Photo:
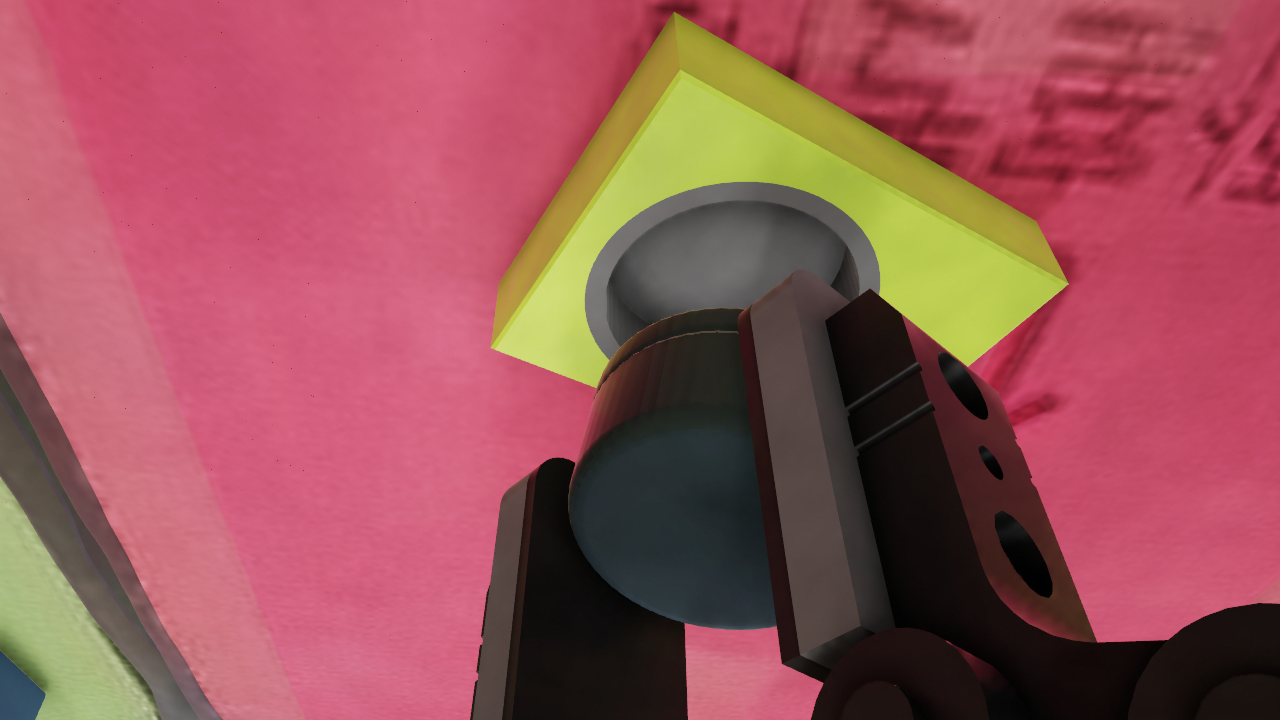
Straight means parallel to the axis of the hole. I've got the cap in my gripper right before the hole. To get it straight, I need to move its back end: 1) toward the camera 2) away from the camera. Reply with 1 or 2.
2
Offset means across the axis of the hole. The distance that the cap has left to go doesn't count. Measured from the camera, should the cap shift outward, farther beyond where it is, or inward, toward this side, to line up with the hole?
Outward
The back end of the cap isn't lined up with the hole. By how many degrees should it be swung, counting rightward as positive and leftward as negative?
+9°
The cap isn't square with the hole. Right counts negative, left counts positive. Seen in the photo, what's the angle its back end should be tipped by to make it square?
-9°
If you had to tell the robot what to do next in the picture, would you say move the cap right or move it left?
I'd say move it right.
